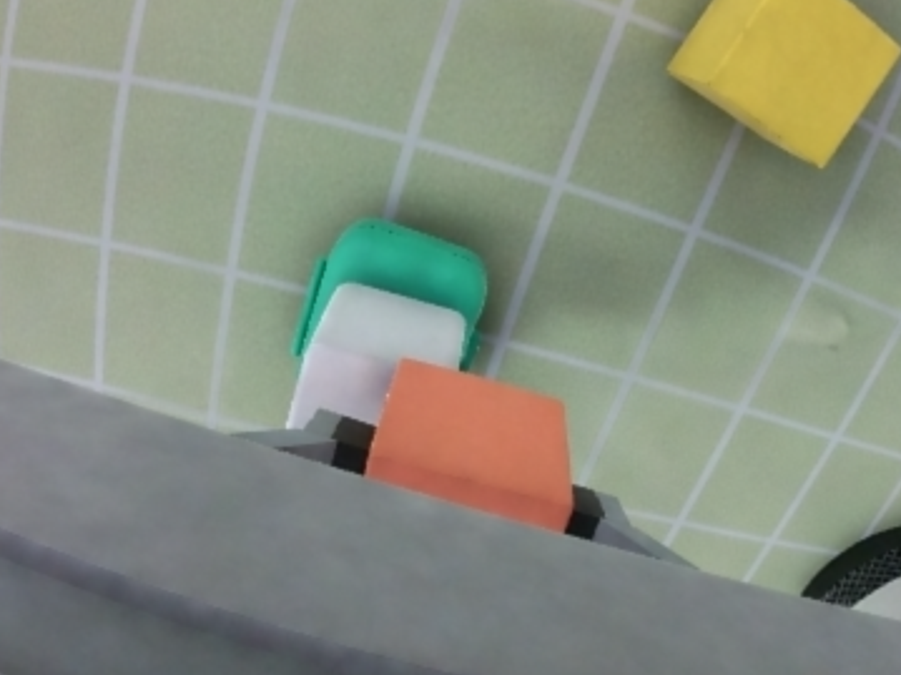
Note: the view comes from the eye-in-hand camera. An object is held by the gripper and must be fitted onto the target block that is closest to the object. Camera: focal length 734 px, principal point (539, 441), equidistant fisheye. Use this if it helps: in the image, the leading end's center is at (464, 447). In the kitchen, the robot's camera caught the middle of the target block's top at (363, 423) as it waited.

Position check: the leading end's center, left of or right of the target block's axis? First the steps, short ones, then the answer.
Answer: Leading end at (464, 447), target block at (363, 423)
Gap along the axis ≈ 4.3 mm
Pushed straight on, it lands at (464, 436)
Its miss has a component of 101.4 px right
Scale that way ≈ 4.61 px/mm
Offset = 101.4 / 4.61 = 22.0 mm
Answer: Right
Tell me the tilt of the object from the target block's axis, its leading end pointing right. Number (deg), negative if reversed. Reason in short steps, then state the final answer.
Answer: Leading end at (464, 447)
10 mm back along its center line: (459, 475)
If it were straight, that would be at (464, 475)
The difference has a component of 4.8 px left
At about 4.95 px/mm, that's 4.8 / 4.95 = 1.0 mm
Its back end leans asin(1.0 / 10) = 6° that way, so its leading end points right
Answer: 6
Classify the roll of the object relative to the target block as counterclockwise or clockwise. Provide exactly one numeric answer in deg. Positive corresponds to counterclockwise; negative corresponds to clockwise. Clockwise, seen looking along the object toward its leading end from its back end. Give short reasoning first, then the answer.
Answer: Across its leading end, its midline runs from (385, 428) to (541, 466)
Matched to the target block, that would run from (386, 423) to (540, 471)
So it's rolled about 4° counterclockwise
Answer: 4
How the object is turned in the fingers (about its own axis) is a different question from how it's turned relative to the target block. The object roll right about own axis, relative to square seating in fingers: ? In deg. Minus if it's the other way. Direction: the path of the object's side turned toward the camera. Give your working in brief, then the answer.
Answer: Across its leading end, its midline runs from (385, 428) to (541, 466)
Square in the fingers, that would run from (386, 423) to (540, 470)
So it's rolled about 4° left
Answer: -4
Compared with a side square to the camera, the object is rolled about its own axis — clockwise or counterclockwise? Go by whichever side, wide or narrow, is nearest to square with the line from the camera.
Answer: Clockwise
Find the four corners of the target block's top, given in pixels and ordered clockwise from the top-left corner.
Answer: (304, 338), (459, 380), (418, 499), (278, 463)
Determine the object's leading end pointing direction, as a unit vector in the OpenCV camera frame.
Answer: [0.01, -0.55, 0.84]
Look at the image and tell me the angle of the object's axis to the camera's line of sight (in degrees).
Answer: 34 deg
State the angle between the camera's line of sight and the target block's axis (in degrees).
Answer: 33 deg
